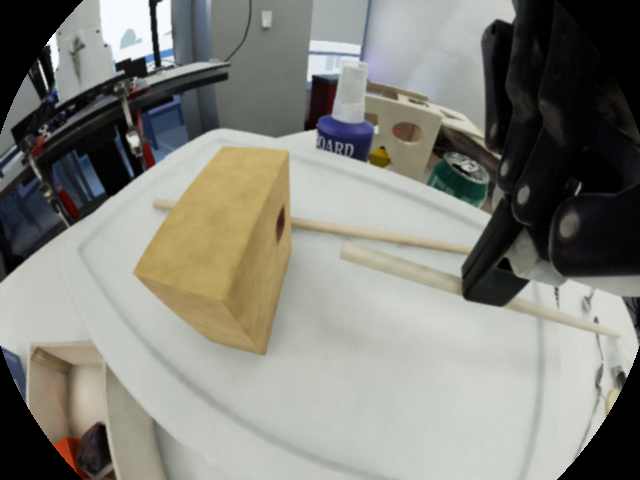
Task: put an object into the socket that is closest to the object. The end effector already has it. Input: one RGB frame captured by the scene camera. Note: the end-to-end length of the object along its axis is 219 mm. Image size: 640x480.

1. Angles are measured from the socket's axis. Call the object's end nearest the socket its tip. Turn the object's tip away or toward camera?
toward

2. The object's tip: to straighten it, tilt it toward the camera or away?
Toward, by 7°.

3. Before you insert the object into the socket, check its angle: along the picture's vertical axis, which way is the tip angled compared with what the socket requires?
Up

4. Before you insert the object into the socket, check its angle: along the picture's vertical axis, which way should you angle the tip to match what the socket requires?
Down

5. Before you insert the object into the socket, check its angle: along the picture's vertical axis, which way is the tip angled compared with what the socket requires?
Up

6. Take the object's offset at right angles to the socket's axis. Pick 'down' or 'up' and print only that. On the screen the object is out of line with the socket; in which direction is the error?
down

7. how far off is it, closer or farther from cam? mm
farther, 5.6 mm

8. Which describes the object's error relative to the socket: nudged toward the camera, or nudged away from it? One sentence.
It's nudged away from the camera.

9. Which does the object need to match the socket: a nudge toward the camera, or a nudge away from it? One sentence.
It needs a nudge toward the camera.
